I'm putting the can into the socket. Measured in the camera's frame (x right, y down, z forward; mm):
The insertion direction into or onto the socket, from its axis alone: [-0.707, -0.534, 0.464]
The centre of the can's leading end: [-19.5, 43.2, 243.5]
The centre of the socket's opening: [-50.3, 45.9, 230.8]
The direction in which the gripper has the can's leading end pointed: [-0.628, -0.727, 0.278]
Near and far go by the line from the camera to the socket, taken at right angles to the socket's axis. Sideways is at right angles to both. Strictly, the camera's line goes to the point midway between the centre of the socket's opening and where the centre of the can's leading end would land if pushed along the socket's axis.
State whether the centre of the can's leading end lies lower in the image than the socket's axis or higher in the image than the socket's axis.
higher

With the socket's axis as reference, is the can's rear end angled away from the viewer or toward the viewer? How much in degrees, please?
away, 14°

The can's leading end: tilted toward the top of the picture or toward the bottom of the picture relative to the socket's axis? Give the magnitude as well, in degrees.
up, 8°

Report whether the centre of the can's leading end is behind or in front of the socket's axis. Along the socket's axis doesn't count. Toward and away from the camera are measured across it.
behind
